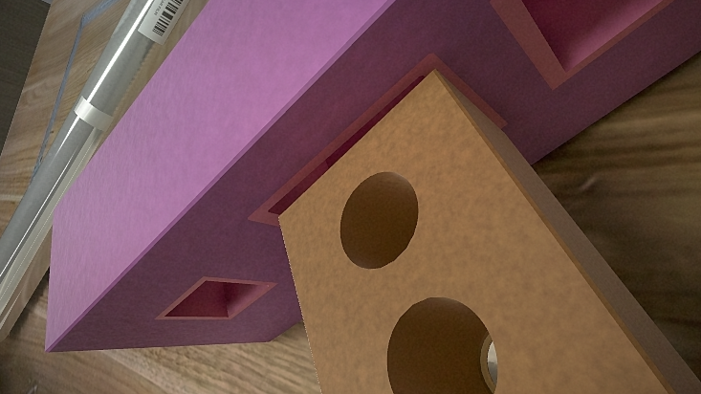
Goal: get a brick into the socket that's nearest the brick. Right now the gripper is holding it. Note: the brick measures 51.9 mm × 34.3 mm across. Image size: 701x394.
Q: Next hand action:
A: Swing the brick's tail end 6° to the far side, pivoting on its leading end. Move the brick 2.6 mm left and 3.1 mm to the far side. Then push it straight in.
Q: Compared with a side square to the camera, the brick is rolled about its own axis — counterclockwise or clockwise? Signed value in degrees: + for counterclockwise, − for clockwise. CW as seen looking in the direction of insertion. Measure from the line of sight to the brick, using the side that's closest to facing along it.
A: 23
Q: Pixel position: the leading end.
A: (392, 174)
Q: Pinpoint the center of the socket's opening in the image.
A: (379, 170)
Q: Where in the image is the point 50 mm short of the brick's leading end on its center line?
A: (489, 369)
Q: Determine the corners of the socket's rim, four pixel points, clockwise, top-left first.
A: (266, 211), (421, 74), (489, 130), (352, 232)
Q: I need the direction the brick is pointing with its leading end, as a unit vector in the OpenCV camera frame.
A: [-0.31, -0.73, 0.61]
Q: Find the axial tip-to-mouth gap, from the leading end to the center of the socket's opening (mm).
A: 4.6 mm
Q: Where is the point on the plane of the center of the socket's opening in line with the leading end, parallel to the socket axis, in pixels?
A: (386, 160)
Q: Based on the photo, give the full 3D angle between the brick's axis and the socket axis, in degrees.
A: 6°
